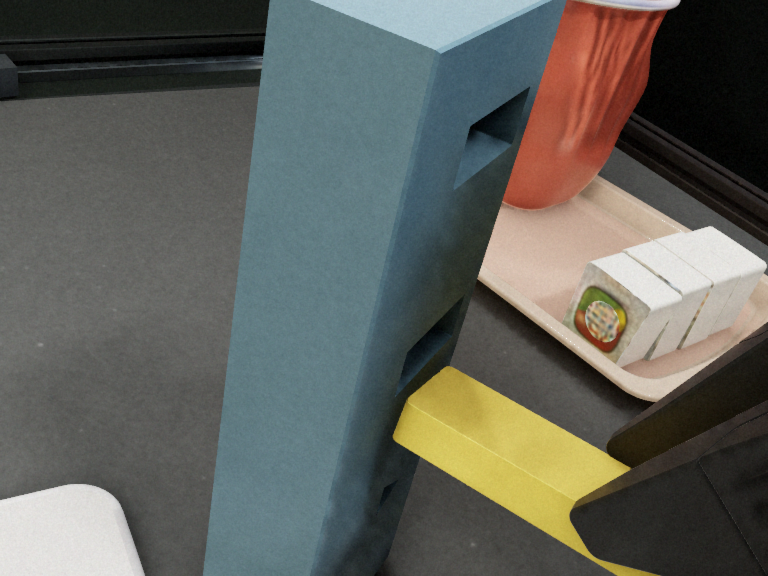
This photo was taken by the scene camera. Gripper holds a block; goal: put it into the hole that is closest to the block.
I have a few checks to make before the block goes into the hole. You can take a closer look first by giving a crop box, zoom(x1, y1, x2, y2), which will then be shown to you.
zoom(270, 236, 610, 576)
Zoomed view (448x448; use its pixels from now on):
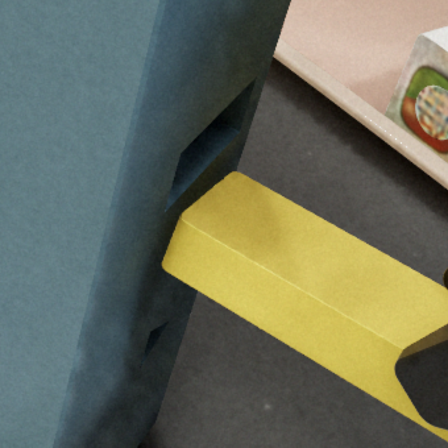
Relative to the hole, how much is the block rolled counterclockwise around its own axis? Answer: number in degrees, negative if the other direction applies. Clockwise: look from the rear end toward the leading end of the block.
-14
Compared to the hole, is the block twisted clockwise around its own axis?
Yes
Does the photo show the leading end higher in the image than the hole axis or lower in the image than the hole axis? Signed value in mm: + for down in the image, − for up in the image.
+12.0
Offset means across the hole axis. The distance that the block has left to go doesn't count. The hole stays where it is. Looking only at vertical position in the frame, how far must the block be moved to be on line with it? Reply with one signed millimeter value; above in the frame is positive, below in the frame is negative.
+12.0 mm
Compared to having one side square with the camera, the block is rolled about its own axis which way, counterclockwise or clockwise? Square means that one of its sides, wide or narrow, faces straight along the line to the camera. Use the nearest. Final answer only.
Counterclockwise
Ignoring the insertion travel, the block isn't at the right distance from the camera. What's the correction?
Bring it closer to the camera.
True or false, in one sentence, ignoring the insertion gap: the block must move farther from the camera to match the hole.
False, it must not move farther from the camera.
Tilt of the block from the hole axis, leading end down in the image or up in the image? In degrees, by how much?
1° up
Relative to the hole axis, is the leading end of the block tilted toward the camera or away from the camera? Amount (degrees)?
0°
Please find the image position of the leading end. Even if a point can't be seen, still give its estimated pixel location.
(196, 214)
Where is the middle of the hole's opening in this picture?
(212, 142)
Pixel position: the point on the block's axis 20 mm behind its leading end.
(299, 274)
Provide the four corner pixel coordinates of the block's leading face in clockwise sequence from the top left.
(175, 215), (234, 168), (215, 214), (155, 264)
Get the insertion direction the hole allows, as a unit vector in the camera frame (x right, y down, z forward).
[-0.85, -0.43, 0.31]
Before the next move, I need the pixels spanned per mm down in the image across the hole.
6.0
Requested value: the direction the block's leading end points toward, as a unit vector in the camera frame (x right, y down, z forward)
[-0.83, -0.45, 0.32]
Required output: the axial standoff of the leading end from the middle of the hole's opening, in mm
2.4
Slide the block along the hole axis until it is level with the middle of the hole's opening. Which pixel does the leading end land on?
(184, 208)
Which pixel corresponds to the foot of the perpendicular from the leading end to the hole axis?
(224, 148)
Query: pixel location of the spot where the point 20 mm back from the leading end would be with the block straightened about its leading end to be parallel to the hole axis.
(300, 272)
